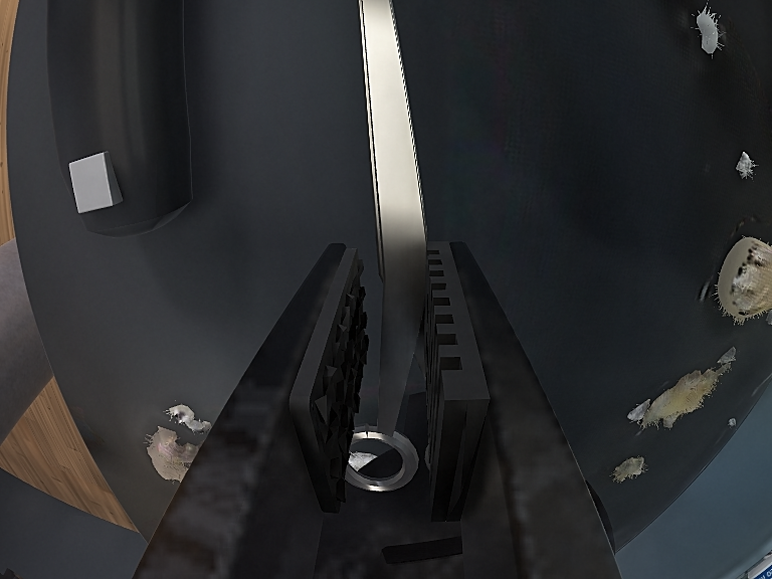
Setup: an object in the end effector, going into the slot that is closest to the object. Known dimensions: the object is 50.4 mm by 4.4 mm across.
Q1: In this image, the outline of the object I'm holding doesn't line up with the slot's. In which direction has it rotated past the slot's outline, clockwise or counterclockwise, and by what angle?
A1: Clockwise, 6°.

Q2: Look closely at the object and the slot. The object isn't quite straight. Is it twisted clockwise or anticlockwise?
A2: clockwise

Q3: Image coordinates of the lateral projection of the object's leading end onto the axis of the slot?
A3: [467, 528]

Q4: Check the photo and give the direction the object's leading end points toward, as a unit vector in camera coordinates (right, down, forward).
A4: [0.12, 0.89, 0.45]

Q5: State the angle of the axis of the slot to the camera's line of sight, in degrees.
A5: 23°

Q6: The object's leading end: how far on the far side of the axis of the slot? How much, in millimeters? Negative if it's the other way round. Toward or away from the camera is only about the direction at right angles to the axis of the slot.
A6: 14.8

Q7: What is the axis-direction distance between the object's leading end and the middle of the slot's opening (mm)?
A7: 11.7 mm

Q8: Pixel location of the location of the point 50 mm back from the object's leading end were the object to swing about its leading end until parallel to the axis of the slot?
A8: [413, 364]

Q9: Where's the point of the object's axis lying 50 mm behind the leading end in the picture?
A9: [413, 362]

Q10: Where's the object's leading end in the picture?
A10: [424, 487]

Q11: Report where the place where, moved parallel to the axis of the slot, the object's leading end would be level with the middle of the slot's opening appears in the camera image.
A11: [425, 505]

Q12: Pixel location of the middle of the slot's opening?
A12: [465, 543]

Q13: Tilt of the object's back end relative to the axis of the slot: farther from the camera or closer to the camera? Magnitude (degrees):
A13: farther, 1°

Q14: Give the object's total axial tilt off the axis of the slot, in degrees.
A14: 1°
